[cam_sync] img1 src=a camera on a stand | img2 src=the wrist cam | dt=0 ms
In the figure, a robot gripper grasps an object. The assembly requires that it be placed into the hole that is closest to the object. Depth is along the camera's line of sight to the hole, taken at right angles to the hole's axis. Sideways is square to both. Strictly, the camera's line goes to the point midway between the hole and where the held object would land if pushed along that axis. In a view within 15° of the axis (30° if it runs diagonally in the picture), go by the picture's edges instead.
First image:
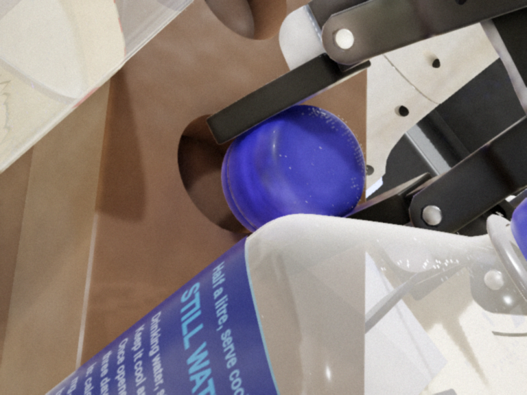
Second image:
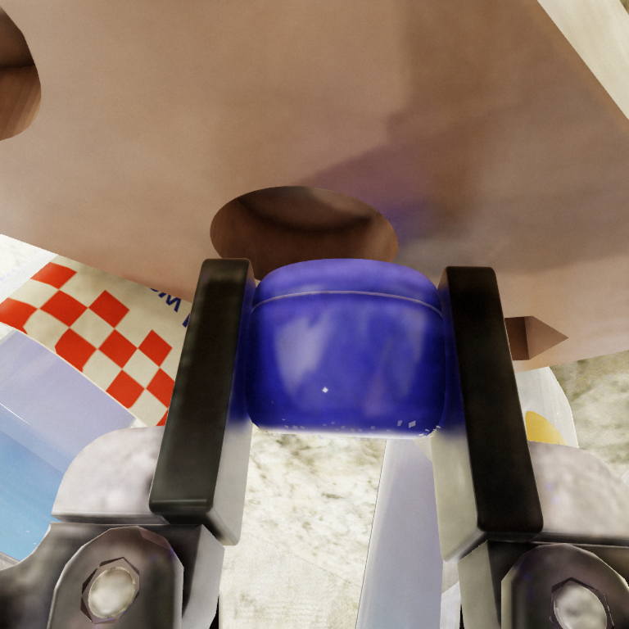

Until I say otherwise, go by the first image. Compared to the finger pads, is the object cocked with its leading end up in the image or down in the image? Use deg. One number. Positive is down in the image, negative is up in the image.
0
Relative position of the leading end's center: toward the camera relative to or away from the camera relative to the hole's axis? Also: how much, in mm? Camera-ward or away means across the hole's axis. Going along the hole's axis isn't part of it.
away, 1.5 mm
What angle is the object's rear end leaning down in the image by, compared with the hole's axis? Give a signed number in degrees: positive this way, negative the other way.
1
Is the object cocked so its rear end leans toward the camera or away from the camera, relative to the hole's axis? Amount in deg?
toward, 10°
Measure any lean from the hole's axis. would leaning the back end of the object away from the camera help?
yes
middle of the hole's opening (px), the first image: (229, 173)
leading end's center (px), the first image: (269, 186)
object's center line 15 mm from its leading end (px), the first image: (302, 169)
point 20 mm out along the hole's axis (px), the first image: (280, 144)
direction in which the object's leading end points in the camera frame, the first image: [-0.53, 0.26, 0.81]
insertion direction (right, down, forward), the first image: [-0.64, 0.34, 0.69]
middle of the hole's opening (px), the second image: (304, 247)
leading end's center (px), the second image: (346, 288)
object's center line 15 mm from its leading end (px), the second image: (343, 381)
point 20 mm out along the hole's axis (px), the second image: (294, 356)
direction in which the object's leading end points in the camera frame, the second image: [0.04, -0.97, 0.25]
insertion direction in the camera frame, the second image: [0.07, -0.91, 0.41]
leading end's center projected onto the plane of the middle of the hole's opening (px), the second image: (348, 243)
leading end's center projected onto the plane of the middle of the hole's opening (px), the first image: (247, 197)
